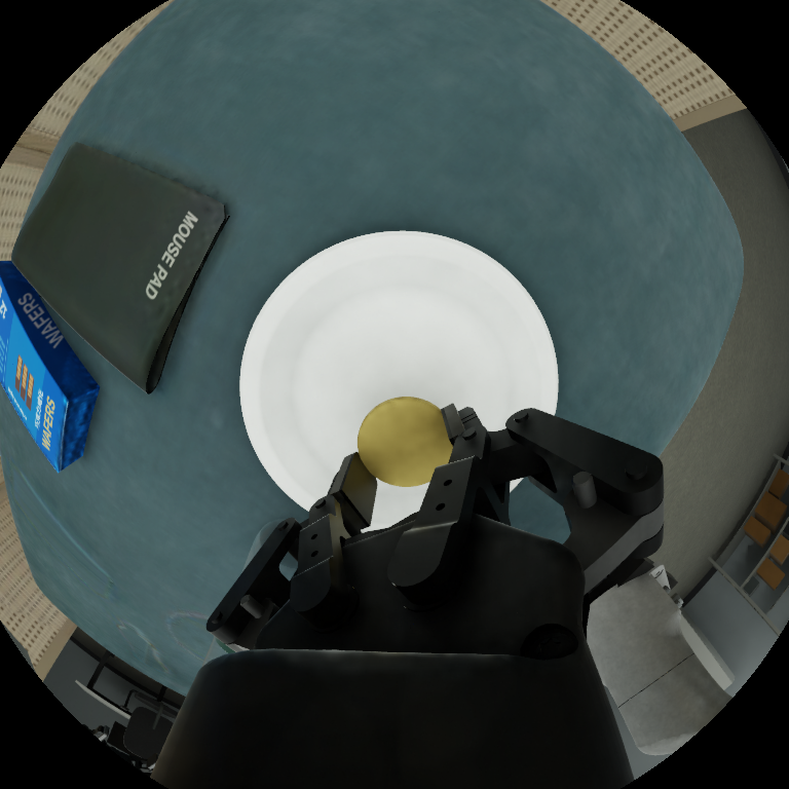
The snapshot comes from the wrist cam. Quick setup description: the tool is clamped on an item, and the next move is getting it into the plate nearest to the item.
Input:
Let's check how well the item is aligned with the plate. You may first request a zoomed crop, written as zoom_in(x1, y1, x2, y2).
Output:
zoom_in(190, 100, 630, 540)
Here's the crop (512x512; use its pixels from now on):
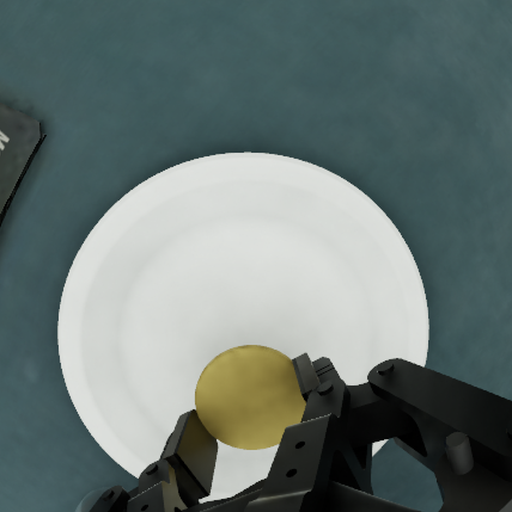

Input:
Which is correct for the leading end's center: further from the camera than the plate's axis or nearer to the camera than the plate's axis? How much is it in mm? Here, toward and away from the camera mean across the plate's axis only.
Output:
7.6 mm further

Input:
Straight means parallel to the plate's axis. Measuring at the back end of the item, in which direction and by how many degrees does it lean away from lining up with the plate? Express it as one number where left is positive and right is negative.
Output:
+5.7°

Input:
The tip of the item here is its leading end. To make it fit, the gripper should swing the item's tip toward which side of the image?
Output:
Left

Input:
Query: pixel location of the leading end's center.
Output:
[251, 397]

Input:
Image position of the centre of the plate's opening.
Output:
[251, 358]

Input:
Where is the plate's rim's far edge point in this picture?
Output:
[280, 490]

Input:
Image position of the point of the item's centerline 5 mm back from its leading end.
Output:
[251, 402]

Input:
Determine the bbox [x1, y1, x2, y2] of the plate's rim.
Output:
[80, 180, 409, 493]

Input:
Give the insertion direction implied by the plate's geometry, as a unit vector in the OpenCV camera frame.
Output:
[-0.05, -0.29, 0.96]

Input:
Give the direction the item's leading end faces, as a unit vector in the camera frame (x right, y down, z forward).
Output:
[0.05, -0.30, 0.95]

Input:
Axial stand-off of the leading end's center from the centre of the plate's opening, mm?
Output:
28.3 mm

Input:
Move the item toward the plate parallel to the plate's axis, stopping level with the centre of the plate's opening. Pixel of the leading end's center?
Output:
[247, 373]

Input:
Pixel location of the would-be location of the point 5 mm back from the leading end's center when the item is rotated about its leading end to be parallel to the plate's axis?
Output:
[252, 402]
